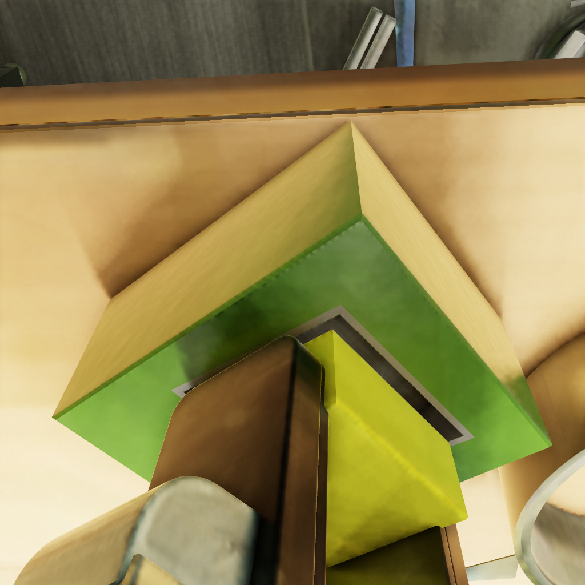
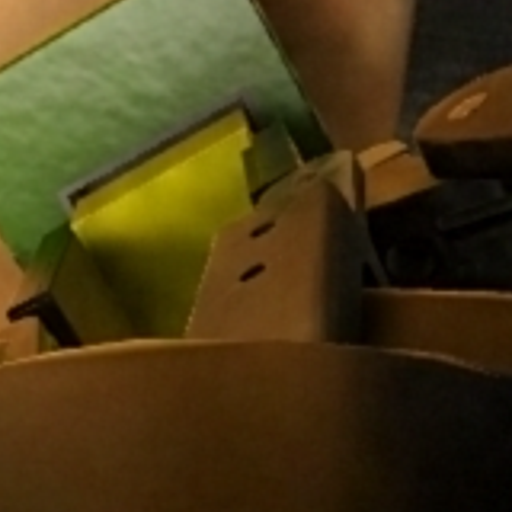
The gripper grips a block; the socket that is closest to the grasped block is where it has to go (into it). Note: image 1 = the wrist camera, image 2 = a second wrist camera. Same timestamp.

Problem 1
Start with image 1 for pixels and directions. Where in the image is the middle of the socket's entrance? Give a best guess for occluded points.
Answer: (326, 414)
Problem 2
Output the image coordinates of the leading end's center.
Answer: (322, 419)
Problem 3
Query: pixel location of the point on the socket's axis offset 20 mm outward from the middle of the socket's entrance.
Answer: (327, 532)
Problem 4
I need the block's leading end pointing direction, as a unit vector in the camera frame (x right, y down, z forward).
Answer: [0.03, -0.56, 0.83]
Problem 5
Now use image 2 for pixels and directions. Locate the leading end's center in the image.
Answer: (194, 226)
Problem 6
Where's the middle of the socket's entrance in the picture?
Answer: (193, 228)
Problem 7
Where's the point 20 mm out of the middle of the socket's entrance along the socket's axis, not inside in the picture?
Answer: (191, 268)
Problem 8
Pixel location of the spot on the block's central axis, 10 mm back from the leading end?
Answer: (195, 246)
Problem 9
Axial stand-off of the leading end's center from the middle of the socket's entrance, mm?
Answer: 1 mm
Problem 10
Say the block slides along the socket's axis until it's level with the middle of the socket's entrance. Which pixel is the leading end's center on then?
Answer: (194, 224)
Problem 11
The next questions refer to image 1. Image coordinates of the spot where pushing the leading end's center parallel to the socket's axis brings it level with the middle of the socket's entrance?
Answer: (322, 414)
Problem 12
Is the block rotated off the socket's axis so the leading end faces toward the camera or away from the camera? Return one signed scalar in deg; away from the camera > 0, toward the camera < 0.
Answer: 2
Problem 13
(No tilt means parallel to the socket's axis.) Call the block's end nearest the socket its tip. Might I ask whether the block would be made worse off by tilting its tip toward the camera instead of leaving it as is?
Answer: No
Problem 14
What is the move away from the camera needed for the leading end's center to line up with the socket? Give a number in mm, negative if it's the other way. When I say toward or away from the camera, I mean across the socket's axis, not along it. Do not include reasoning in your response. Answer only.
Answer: 0
